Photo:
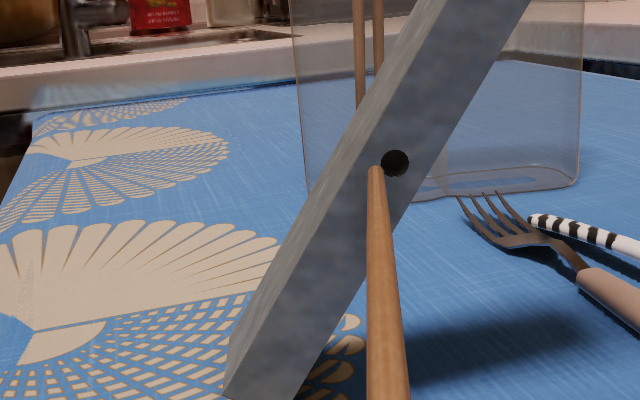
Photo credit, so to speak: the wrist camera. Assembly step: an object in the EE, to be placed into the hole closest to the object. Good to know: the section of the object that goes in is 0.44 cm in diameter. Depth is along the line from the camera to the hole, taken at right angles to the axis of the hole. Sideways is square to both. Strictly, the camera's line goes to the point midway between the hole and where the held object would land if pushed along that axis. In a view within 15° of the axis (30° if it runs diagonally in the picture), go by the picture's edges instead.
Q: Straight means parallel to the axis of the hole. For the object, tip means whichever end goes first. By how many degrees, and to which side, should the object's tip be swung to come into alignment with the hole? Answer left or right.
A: 9 degrees, left
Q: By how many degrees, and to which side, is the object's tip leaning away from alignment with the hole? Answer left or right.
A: 9 degrees, right
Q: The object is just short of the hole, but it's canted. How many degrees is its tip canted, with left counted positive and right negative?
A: -9°
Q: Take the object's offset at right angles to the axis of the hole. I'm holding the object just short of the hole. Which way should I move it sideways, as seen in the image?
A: Right.
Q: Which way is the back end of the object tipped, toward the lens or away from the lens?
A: Away from the lens
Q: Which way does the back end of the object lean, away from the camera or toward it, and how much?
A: Away from the camera, 3 degrees.
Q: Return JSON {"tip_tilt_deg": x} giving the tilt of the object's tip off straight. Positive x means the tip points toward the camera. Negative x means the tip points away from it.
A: {"tip_tilt_deg": 3}
